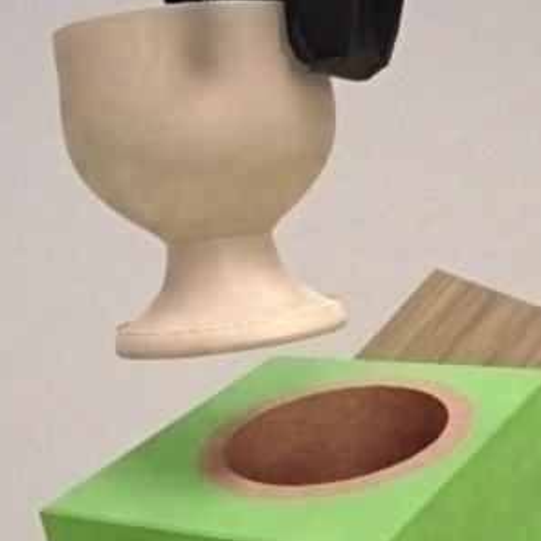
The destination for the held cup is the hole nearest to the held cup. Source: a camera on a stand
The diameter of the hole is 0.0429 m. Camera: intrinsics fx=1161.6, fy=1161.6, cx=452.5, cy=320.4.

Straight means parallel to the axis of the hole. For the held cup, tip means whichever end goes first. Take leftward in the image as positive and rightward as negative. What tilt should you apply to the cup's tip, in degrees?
-4°
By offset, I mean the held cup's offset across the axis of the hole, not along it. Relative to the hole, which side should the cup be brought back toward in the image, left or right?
Right
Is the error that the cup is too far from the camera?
Yes
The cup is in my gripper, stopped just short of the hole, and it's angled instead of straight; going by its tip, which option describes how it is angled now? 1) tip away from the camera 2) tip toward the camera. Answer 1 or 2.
2
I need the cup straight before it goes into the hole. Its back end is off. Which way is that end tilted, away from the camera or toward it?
Away from the camera.
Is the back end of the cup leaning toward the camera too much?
No
